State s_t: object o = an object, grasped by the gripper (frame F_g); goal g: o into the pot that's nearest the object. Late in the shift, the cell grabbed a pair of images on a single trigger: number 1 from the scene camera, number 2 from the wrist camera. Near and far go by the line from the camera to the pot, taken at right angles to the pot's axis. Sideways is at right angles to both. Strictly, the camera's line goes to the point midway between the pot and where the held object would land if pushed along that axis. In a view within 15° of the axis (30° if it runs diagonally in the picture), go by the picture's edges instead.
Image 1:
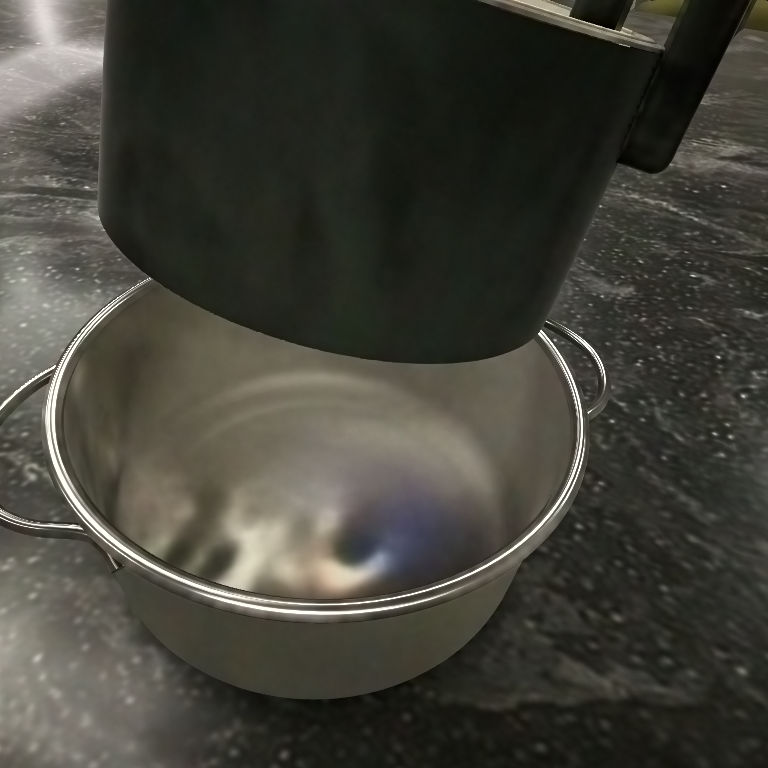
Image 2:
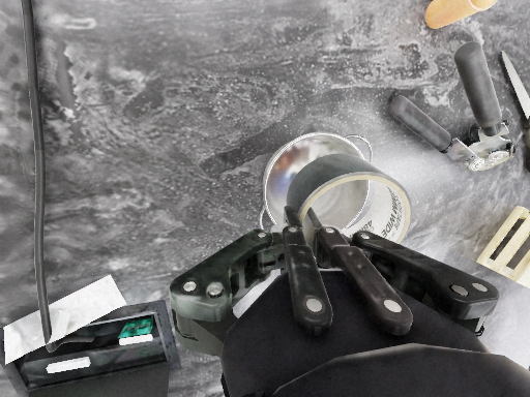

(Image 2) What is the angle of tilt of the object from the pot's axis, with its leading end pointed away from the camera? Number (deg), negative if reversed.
1
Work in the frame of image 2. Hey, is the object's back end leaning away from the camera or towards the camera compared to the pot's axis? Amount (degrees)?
Towards, 1°
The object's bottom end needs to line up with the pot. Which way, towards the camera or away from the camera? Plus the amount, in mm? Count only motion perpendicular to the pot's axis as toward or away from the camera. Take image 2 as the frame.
Away, 1 mm
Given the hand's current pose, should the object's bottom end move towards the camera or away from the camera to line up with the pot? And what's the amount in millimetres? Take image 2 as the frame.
Away, 1 mm
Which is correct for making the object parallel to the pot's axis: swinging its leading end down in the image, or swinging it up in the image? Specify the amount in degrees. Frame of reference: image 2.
Down, 13°
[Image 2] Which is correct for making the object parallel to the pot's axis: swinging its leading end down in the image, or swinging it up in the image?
Down
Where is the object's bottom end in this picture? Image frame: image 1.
[337, 236]
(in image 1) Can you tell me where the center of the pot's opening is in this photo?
[327, 373]
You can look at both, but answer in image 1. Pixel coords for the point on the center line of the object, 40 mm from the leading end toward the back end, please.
[393, 16]
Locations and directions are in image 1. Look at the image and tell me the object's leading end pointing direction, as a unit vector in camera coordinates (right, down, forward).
[-0.27, 0.80, 0.54]
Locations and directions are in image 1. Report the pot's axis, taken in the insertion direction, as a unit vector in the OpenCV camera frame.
[-0.09, 0.74, 0.67]
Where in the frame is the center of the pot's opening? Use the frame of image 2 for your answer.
[318, 190]
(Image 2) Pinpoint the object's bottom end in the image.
[332, 199]
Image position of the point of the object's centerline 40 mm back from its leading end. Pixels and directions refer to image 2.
[348, 222]
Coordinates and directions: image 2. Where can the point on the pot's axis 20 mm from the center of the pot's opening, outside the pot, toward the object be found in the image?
[326, 195]
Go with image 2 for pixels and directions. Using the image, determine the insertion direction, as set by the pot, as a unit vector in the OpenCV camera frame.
[-0.15, -0.26, 0.95]
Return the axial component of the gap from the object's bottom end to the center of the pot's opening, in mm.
36 mm
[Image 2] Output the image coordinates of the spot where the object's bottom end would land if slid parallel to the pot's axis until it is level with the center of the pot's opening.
[318, 190]
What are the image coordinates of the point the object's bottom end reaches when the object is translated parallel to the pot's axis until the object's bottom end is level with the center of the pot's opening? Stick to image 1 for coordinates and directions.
[330, 374]
